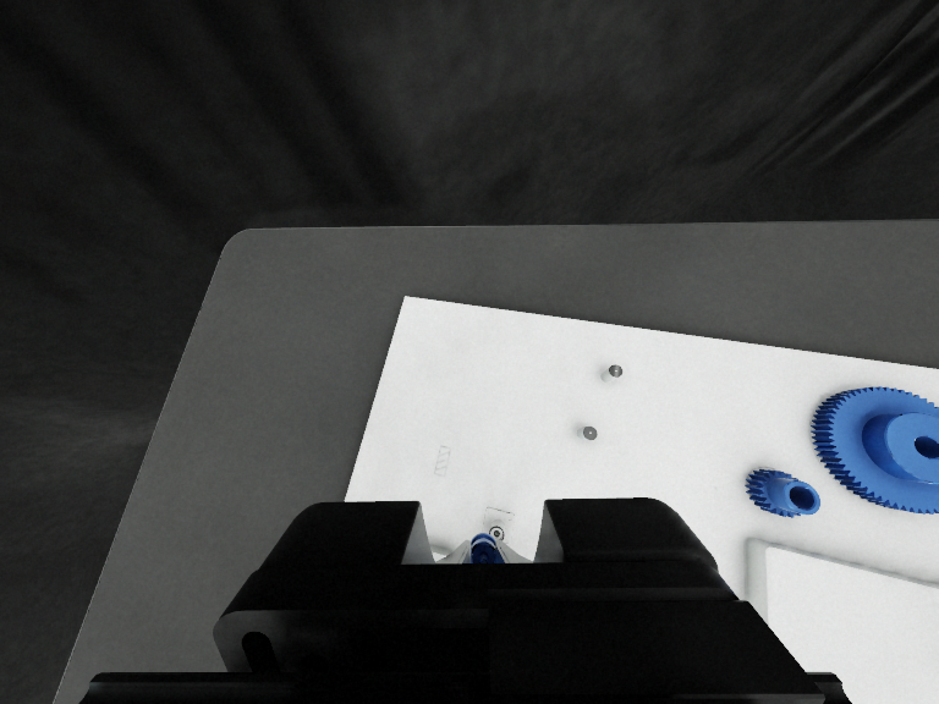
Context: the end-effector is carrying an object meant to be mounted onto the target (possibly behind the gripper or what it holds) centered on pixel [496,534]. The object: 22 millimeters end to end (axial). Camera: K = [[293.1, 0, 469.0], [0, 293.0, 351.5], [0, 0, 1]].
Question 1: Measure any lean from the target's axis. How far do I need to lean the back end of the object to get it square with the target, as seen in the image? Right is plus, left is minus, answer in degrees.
-5.2°
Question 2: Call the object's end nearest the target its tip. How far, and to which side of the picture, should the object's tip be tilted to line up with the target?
5.2° to the right
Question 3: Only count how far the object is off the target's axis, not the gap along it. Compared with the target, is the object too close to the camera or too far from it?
Too far
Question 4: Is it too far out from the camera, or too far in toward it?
Too far out from the camera, 4.0 mm.
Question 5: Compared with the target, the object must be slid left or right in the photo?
Right
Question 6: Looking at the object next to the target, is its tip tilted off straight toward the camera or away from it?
Its tip is tilted off away from the camera.
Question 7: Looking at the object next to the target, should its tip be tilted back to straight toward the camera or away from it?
Its tip should be tilted back toward the camera.
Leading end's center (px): (483, 548)
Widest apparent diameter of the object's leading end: 33 px
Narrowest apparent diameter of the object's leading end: 28 px
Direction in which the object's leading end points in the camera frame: [0.04, 0.33, 0.94]
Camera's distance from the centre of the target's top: 18.9 cm
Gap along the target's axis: 14.2 mm
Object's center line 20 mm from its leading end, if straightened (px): (478, 565)
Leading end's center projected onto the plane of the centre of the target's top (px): (485, 539)
